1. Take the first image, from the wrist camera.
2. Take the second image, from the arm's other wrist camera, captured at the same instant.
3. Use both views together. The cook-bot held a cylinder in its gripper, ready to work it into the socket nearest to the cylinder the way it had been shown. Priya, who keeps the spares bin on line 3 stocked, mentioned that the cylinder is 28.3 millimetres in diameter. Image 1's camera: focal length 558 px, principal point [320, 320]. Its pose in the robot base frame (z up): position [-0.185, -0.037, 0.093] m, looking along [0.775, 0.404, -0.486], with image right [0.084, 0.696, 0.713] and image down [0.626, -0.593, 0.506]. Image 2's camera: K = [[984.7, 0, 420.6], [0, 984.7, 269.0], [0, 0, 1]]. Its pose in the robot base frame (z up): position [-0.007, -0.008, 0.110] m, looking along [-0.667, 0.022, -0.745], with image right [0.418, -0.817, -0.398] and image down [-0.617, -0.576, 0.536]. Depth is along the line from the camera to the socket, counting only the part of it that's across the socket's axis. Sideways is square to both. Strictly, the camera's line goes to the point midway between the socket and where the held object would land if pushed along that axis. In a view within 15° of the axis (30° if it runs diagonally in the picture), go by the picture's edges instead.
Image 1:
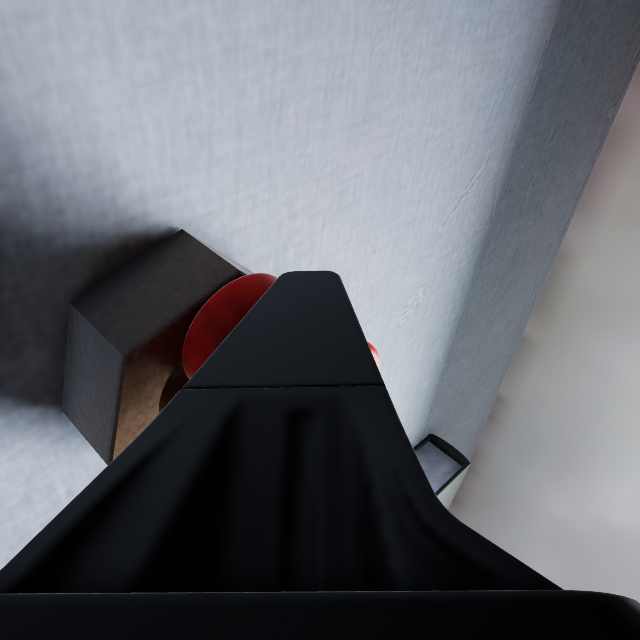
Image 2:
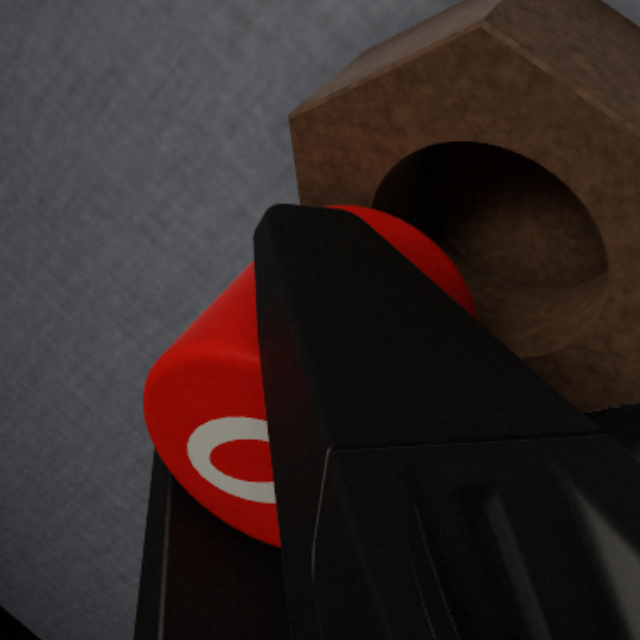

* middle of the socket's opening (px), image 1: [215, 380]
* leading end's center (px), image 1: [235, 329]
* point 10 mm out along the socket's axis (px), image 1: [243, 406]
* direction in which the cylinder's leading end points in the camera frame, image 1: [-0.71, -0.51, 0.49]
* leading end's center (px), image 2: [375, 299]
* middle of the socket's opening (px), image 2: [483, 256]
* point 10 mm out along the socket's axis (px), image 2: [451, 304]
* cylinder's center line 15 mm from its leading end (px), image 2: [318, 374]
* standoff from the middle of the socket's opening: 2.5 mm
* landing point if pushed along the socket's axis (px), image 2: [383, 289]
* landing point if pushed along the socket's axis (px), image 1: [228, 323]
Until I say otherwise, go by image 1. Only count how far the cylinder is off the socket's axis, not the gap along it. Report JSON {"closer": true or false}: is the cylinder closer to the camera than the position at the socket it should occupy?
{"closer": true}
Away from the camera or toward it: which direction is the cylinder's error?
Toward the camera.
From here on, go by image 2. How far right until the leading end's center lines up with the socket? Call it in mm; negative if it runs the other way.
+7.5
